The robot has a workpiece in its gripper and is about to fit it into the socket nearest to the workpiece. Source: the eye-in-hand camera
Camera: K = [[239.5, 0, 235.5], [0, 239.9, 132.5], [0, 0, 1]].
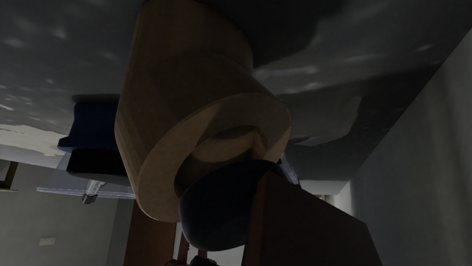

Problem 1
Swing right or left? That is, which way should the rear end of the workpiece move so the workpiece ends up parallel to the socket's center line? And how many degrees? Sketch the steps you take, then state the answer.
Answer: Leading end at [232, 192]
10 mm back along its center line: [243, 222]
If it were straight, that would be at [250, 219]
The difference has a component of 7.5 px left
At about 3.53 px/mm, that's 7.5 / 3.53 = 2.1 mm
Its rear end leans asin(2.1 / 10) = 12° that way, so its leading end points right
=> Right, 12 degrees
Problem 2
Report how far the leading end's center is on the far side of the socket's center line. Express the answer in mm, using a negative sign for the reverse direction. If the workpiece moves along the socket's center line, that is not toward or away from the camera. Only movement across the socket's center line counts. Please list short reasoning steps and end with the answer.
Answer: Leading end at [232, 192], socket at [224, 167]
Gap along the axis ≈ 8.9 mm
Pushed straight in, it lands at [219, 172]
Its miss has a component of 0.6 px to the far side
Scale that way ≈ 1.56 px/mm
Offset = 0.6 / 1.56 = 0.4 mm
=> +0.4
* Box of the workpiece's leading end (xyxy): [178, 157, 282, 220]
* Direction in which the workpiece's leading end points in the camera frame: [-0.33, -0.71, 0.63]
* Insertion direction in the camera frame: [-0.52, -0.62, 0.59]
